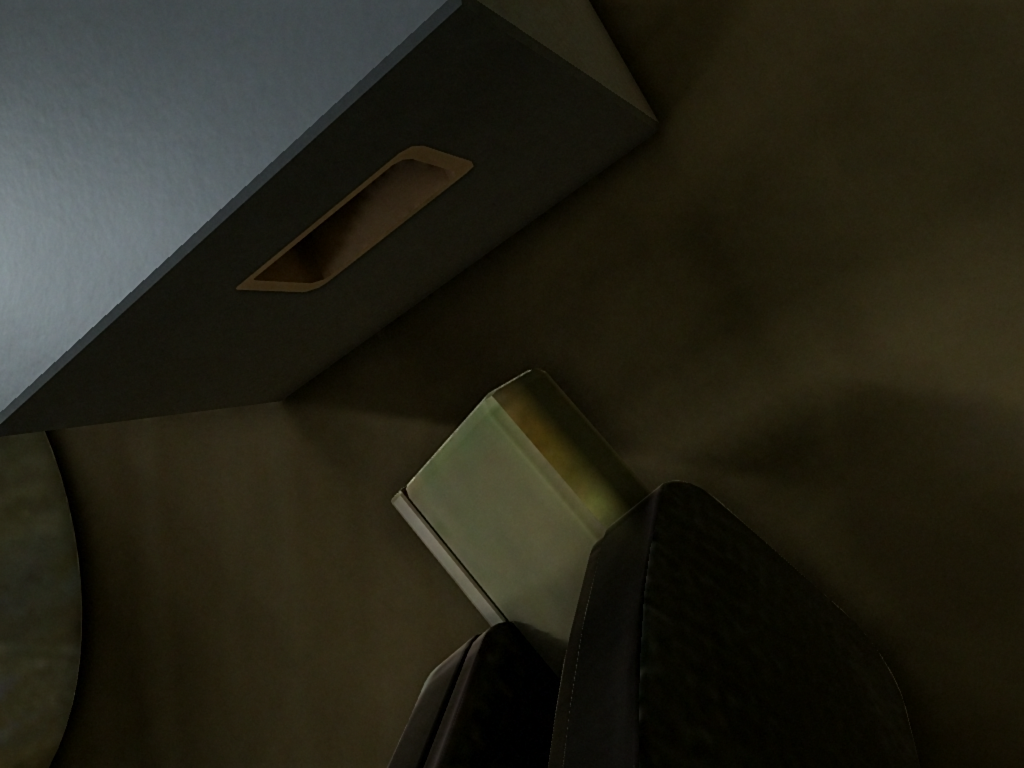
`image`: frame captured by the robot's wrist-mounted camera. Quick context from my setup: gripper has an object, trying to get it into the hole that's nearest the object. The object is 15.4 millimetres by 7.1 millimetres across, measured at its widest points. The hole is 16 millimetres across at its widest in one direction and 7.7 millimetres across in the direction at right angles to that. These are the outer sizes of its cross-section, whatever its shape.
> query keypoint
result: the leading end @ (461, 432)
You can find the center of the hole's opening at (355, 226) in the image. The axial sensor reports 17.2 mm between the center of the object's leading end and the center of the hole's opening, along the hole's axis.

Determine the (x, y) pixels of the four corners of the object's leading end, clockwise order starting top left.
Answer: (485, 390), (540, 359), (443, 465), (388, 501)
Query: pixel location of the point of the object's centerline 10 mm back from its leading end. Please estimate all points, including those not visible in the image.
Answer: (546, 533)
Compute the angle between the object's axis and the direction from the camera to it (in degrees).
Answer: 82
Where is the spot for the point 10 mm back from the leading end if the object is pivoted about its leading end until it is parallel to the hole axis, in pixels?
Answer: (519, 551)
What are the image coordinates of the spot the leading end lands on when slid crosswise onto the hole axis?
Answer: (454, 428)
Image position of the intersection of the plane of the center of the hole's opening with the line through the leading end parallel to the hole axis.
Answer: (368, 242)
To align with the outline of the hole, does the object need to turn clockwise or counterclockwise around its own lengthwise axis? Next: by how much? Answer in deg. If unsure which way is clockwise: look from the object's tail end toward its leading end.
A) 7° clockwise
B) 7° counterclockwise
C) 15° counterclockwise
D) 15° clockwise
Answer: D
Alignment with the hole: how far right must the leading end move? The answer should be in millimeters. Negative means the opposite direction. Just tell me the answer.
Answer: -0.4
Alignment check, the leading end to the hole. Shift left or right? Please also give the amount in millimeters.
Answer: 0.4 mm left
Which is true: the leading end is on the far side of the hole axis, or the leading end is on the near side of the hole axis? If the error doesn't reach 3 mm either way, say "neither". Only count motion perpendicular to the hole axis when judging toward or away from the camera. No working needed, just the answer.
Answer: Far side
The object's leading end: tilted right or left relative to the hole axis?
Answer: Left
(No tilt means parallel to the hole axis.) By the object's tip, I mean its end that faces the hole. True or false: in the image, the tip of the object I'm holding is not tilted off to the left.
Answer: False
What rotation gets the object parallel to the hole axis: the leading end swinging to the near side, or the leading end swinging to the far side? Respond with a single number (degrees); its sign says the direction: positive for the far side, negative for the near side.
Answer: -1
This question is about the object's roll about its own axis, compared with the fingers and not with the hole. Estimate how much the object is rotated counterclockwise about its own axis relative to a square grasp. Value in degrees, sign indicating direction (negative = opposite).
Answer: +10
